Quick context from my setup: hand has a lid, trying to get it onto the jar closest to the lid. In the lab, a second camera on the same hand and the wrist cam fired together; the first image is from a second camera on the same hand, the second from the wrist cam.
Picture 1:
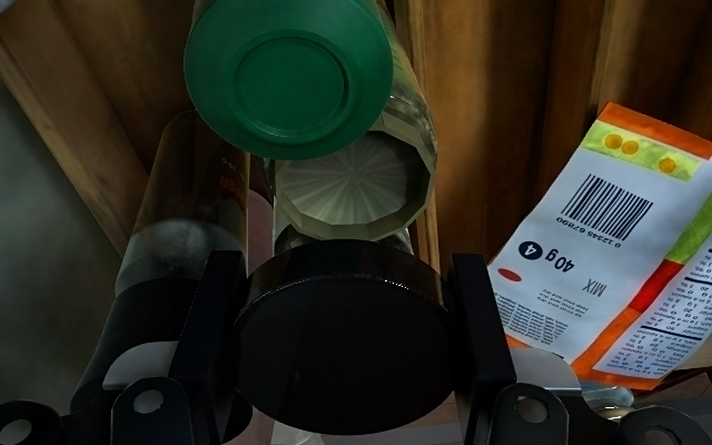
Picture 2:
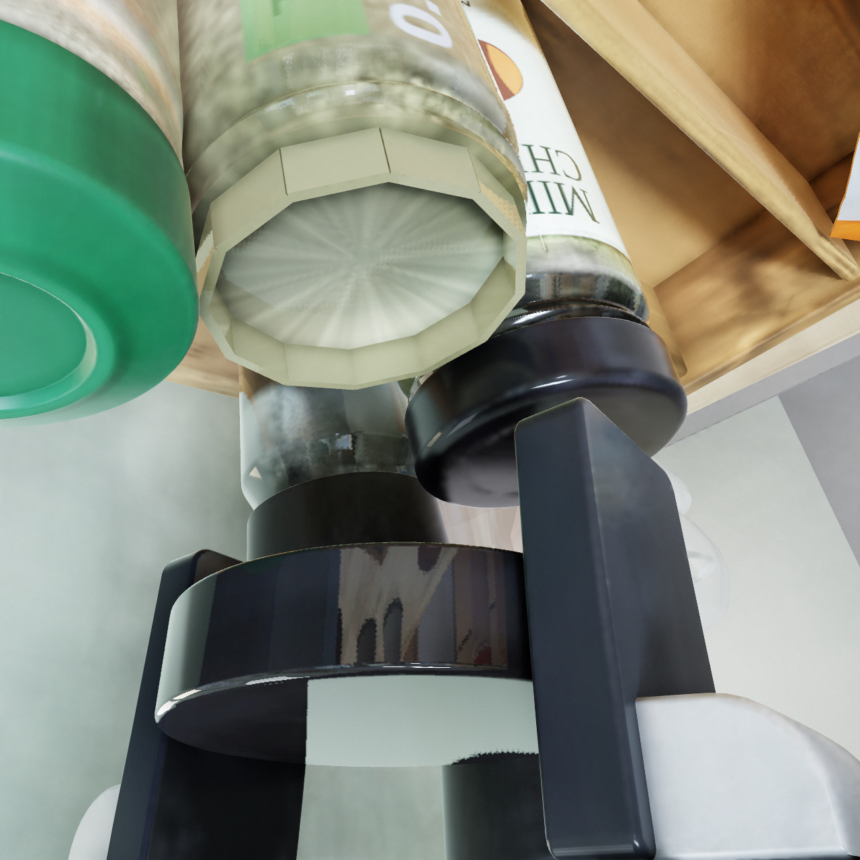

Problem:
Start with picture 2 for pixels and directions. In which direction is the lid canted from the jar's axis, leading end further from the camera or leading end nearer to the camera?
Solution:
further
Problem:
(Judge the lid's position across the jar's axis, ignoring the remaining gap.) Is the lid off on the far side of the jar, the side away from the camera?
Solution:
Yes
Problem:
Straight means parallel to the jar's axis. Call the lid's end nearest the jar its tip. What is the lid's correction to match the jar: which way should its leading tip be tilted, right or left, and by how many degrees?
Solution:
Left, 10 degrees
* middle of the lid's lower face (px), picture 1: [345, 326]
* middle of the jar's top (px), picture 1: [355, 190]
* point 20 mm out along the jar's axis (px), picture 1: [363, 245]
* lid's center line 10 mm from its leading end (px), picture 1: [344, 362]
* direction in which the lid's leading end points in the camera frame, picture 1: [0.00, -0.59, 0.81]
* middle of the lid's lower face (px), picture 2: [400, 628]
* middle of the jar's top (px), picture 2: [369, 301]
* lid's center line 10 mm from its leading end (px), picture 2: [400, 722]
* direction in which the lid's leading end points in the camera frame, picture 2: [-0.02, -0.85, 0.53]
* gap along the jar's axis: 41.6 mm
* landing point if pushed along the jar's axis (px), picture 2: [347, 329]
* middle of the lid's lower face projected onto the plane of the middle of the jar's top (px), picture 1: [333, 197]
